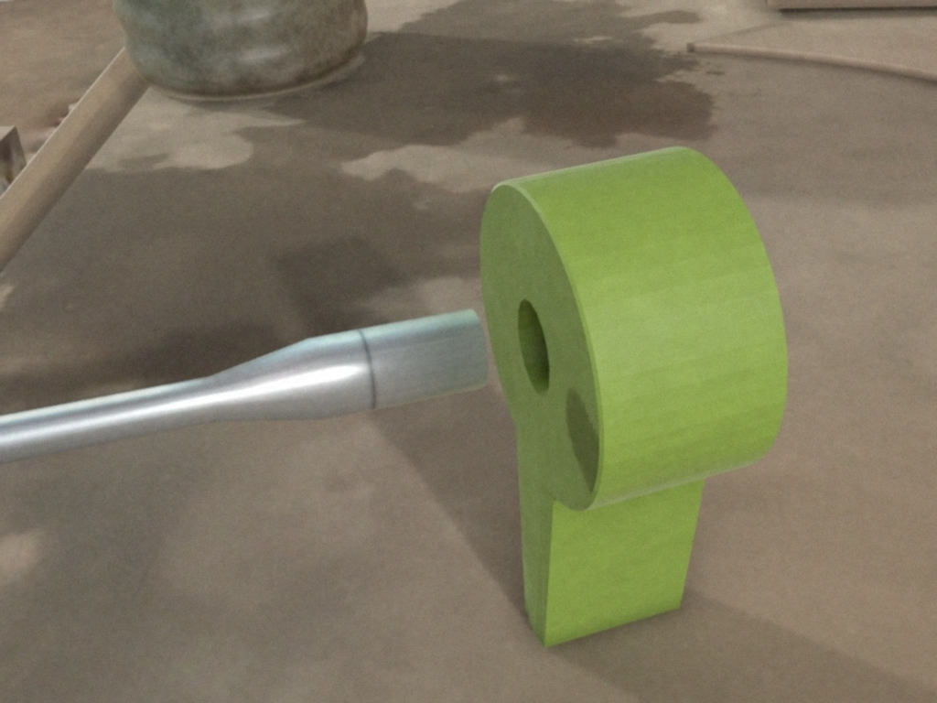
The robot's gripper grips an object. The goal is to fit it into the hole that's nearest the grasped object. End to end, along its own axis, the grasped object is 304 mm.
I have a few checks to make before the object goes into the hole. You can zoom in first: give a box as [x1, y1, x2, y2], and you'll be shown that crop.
[210, 60, 660, 510]
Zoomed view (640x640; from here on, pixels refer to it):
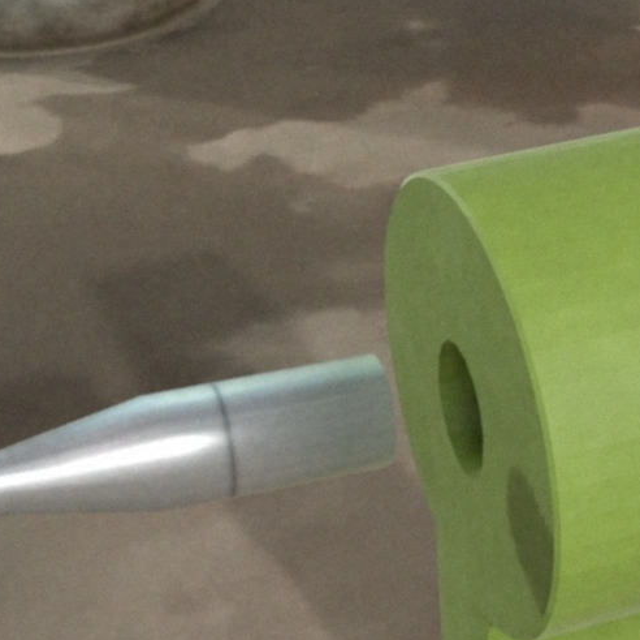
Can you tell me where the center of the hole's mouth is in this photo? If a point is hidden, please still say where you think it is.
(460, 409)
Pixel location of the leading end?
(381, 409)
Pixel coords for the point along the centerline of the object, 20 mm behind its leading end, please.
(229, 442)
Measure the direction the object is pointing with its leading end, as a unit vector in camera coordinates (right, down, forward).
[0.95, -0.21, 0.24]
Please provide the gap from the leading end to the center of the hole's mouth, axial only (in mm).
12.2 mm
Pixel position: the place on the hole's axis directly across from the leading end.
(373, 430)
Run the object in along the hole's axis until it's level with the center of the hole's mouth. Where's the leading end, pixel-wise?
(470, 388)
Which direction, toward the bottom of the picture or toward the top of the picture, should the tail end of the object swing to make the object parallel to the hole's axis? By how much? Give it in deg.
down, 1.0°
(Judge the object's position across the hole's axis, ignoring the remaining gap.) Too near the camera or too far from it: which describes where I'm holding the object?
Too near the camera.
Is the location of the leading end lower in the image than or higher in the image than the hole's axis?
higher
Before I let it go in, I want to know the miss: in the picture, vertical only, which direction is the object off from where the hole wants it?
Up
